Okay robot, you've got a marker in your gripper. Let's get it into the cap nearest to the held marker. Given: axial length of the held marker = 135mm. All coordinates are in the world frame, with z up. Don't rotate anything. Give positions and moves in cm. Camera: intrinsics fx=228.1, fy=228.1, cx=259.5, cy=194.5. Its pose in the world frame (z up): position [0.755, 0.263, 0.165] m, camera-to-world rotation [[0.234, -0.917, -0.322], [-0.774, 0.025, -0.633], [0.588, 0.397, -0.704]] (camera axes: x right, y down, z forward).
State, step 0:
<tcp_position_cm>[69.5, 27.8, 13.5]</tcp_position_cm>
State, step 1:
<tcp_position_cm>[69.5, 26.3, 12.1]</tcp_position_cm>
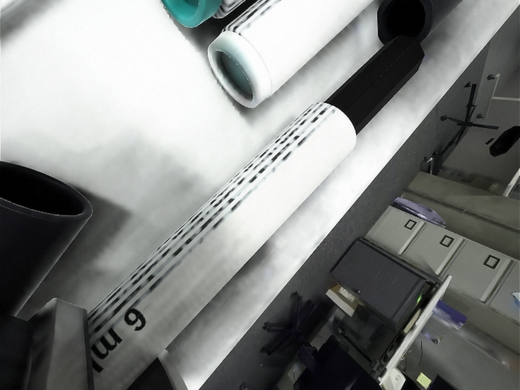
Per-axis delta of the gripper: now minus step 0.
[0.0, -1.5, -1.4]
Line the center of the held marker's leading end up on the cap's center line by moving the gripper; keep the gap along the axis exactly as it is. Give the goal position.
[69.9, 26.7, 11.3]
